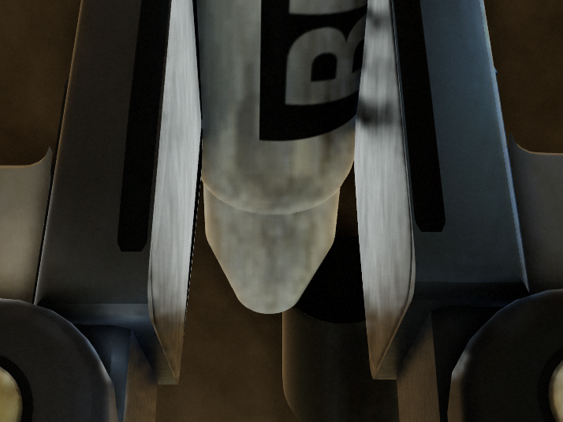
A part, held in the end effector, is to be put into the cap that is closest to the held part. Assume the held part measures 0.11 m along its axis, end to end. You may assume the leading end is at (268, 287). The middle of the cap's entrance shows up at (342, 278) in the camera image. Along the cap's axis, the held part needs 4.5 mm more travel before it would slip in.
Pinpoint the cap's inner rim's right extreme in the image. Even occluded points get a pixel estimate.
(400, 272)
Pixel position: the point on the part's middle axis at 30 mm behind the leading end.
(274, 73)
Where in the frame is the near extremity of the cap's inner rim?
(349, 325)
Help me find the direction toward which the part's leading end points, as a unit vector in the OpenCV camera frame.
[-0.01, 0.78, 0.63]
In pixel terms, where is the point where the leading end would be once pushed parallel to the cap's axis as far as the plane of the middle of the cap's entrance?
(272, 311)
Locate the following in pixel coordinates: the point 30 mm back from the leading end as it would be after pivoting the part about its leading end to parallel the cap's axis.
(236, 78)
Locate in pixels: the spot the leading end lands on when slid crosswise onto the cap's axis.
(341, 254)
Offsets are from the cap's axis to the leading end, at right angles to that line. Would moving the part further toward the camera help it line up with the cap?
No
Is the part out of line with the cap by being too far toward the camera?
Yes
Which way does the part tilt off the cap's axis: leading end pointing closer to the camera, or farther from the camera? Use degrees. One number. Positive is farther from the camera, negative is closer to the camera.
-1
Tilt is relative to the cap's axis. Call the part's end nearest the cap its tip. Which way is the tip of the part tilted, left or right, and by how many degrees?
Left, 7 degrees
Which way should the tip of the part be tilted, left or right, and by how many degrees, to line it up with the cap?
Right, 7 degrees
